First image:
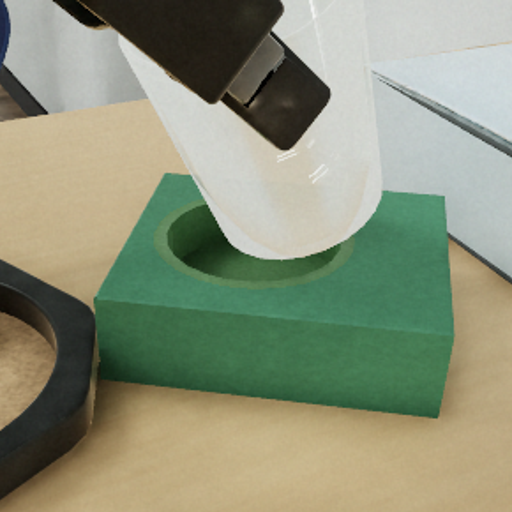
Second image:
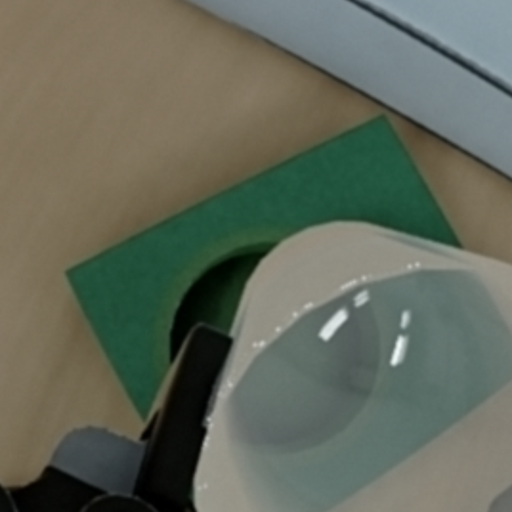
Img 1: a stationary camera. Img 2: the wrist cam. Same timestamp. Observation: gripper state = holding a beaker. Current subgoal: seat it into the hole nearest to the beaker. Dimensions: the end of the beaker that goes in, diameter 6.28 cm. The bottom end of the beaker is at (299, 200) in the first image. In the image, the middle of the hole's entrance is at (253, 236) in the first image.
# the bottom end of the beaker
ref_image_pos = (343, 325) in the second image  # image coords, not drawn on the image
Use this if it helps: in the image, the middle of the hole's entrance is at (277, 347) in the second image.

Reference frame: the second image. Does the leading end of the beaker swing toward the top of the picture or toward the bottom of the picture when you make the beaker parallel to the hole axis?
Down
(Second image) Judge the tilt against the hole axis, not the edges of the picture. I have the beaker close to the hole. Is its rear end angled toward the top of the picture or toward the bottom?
Bottom
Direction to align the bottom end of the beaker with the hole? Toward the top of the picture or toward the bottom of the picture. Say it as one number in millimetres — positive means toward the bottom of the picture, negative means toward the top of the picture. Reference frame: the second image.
6.3
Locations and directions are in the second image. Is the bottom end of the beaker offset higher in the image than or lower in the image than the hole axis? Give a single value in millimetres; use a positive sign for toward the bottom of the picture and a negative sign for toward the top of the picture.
-6.3
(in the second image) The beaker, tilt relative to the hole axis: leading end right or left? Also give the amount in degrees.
5 deg right
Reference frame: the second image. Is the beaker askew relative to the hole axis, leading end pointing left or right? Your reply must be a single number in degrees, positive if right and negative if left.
5
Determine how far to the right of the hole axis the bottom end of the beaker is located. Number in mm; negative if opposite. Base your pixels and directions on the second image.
15.7
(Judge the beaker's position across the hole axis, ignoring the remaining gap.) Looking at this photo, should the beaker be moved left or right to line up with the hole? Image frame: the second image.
It should be moved left.
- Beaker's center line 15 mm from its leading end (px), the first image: (289, 167)
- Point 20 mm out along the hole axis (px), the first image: (255, 187)
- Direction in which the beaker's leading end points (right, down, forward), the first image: [0.30, 0.63, 0.72]
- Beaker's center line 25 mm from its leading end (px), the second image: (361, 357)
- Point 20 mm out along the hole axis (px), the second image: (290, 347)
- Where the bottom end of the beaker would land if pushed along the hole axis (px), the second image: (327, 328)
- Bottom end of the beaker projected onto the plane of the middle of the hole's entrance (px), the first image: (297, 243)
